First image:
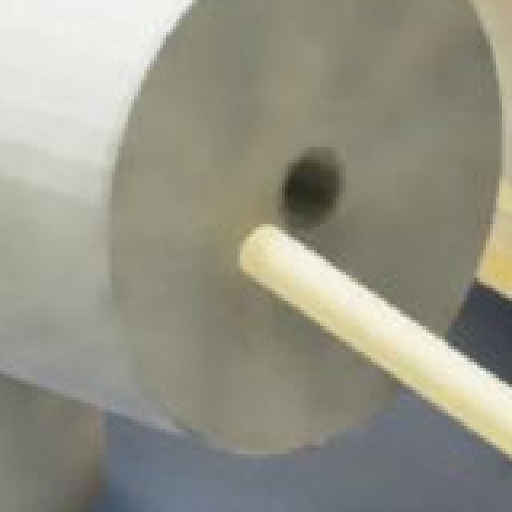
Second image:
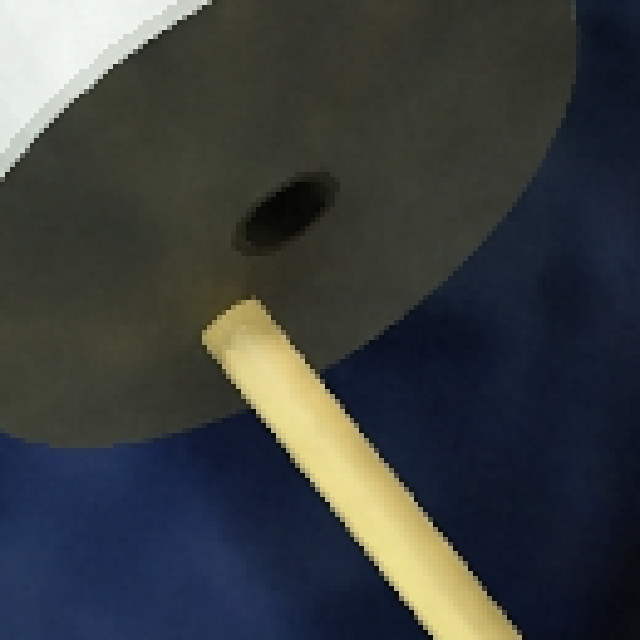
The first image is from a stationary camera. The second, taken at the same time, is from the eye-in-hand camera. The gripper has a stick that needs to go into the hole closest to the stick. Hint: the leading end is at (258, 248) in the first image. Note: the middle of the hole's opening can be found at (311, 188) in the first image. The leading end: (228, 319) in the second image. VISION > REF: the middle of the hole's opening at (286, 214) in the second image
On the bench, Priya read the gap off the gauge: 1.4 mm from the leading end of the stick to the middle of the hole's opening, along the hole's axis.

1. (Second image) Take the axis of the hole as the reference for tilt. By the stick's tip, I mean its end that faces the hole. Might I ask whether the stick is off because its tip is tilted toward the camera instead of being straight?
Yes

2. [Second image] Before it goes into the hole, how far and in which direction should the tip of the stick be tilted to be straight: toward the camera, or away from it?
15° away from the camera

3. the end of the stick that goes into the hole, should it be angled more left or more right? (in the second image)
right

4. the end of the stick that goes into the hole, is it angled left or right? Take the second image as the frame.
left

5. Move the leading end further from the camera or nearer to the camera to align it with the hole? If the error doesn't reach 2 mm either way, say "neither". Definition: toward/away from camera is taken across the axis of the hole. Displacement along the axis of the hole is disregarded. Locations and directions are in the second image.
nearer

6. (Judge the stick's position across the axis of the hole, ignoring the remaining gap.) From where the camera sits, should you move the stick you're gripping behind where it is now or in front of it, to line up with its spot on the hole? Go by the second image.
In front
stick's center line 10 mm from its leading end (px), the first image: (353, 312)
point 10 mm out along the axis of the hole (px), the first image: (407, 216)
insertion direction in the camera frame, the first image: [-0.63, -0.21, 0.75]
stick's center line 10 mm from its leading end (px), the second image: (338, 455)
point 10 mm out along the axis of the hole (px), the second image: (382, 347)
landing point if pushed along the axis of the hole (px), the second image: (216, 301)
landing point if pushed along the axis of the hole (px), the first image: (245, 244)
